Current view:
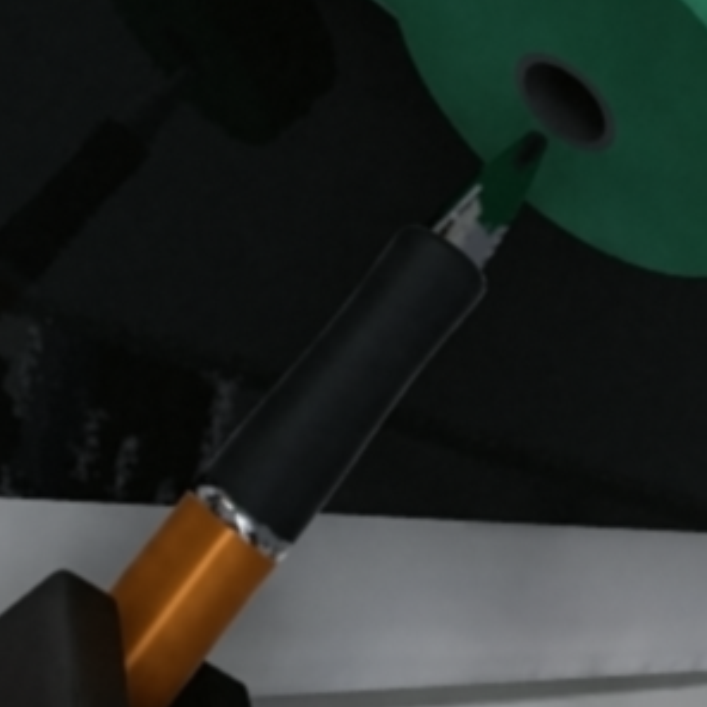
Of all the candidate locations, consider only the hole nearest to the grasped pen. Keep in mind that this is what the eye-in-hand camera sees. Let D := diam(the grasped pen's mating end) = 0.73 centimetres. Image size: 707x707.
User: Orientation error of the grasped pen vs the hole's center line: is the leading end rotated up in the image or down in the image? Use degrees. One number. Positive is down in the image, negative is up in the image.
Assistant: -7
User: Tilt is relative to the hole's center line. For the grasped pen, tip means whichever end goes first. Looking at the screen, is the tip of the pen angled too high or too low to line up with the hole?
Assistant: Too high
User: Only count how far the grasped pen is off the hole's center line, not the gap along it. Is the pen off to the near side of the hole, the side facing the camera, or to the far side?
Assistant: far
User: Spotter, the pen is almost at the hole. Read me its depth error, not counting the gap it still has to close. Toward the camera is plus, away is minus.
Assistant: -5.0 mm
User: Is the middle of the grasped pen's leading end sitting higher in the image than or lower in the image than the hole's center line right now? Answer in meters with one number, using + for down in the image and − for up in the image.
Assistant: 0.0008
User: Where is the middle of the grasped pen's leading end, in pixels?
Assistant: (539, 137)
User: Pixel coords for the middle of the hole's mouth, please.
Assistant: (563, 103)
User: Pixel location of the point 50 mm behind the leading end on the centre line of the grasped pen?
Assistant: (266, 484)
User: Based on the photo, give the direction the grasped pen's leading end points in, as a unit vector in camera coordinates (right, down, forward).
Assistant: [0.62, -0.76, 0.17]
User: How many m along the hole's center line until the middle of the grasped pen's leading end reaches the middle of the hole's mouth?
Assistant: 0.0024 m
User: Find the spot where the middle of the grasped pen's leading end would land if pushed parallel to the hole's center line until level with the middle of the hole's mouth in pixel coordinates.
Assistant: (553, 123)
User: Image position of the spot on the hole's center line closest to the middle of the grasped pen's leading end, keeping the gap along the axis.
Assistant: (549, 116)
